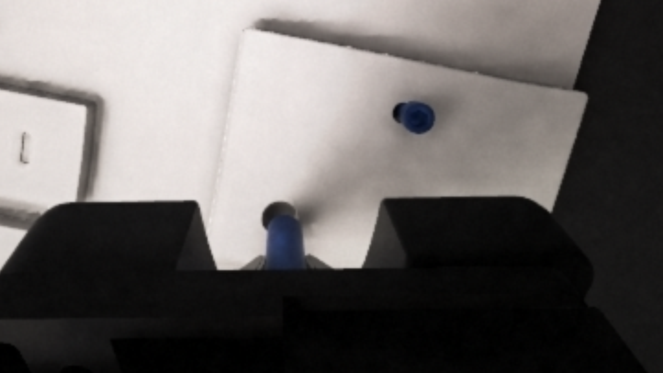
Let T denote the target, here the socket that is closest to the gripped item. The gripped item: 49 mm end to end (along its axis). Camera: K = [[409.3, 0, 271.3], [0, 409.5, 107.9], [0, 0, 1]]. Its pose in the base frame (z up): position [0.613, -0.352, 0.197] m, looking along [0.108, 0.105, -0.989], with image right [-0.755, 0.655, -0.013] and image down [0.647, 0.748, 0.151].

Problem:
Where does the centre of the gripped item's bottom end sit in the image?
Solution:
[284, 230]

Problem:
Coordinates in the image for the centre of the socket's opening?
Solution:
[279, 219]

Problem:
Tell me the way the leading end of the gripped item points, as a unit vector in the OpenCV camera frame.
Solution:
[0.02, -0.17, 0.99]

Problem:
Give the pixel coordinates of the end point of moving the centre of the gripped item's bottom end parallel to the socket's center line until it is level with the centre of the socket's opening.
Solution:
[284, 227]

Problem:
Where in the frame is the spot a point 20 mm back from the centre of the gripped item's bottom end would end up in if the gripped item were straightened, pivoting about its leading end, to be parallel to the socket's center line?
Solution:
[285, 253]

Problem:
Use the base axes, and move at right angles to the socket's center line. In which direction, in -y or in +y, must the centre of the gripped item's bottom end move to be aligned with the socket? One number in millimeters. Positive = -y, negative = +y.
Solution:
4

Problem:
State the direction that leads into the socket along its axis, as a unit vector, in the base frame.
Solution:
[0.00, 0.00, -1.00]

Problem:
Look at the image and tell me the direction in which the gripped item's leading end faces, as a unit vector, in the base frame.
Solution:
[-0.02, -0.01, -1.00]

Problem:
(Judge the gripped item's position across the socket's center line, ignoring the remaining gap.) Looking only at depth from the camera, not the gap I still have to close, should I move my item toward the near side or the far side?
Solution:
Toward the near side.

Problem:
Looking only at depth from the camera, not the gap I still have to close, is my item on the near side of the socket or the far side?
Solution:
It's on the far side.

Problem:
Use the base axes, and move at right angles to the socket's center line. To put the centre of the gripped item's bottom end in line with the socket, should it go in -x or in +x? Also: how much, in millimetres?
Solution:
1 mm -x
